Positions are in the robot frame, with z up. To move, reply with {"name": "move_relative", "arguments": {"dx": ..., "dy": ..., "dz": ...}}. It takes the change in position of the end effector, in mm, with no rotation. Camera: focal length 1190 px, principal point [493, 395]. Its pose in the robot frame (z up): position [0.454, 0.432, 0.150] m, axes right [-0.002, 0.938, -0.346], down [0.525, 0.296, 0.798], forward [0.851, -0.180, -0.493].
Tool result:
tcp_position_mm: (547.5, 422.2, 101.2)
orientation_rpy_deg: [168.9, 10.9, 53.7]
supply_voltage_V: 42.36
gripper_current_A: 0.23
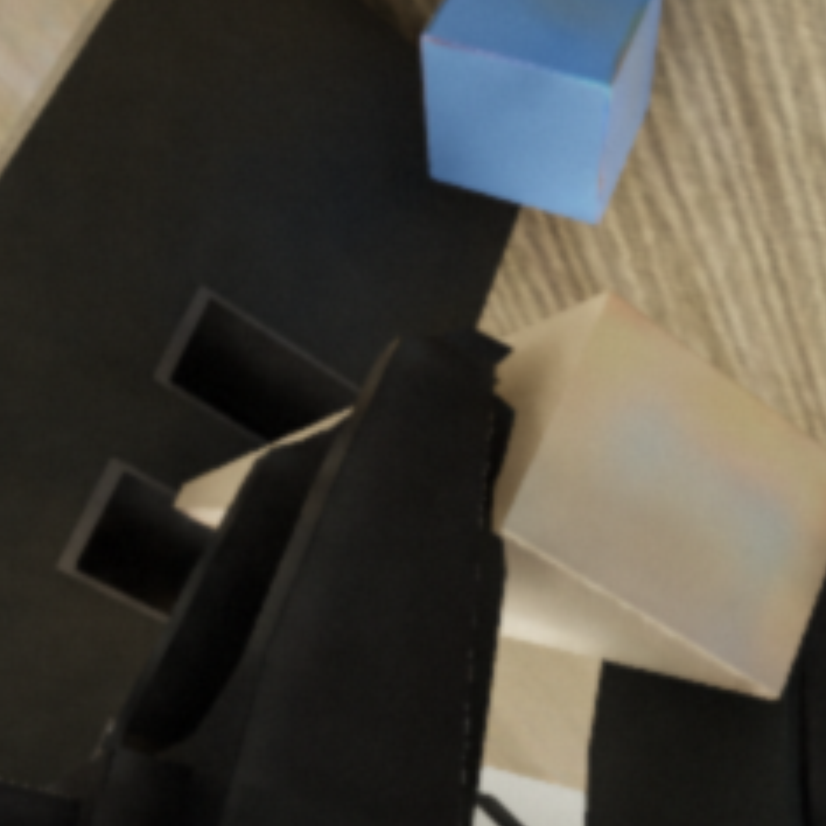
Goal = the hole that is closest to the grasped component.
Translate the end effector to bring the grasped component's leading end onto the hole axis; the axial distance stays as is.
{"name": "move_relative", "arguments": {"dx": -2.5, "dy": -2.9, "dz": 6.9}}
